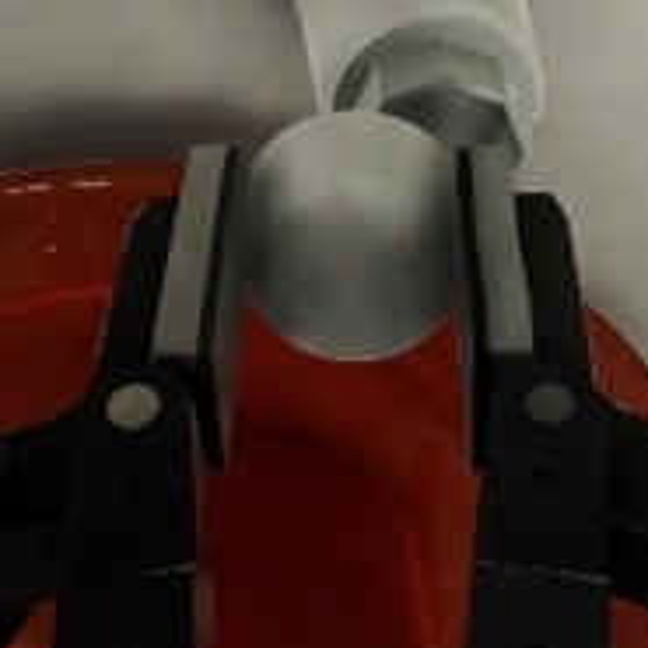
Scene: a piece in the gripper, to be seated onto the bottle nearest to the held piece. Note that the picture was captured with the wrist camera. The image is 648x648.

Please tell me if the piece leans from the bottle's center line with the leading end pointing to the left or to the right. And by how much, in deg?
Right, 5°
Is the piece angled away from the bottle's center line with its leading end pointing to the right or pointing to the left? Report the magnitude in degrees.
Right, 5°
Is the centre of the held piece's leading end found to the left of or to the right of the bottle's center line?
Left
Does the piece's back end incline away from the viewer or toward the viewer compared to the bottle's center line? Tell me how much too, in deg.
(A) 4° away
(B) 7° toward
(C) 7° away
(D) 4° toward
D
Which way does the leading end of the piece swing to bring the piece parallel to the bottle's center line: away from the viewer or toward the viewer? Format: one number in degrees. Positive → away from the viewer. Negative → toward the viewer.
-4
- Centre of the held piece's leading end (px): (355, 212)
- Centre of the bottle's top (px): (445, 154)
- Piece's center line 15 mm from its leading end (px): (352, 278)
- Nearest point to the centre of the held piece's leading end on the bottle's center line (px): (455, 198)
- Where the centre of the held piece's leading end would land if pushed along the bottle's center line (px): (350, 167)
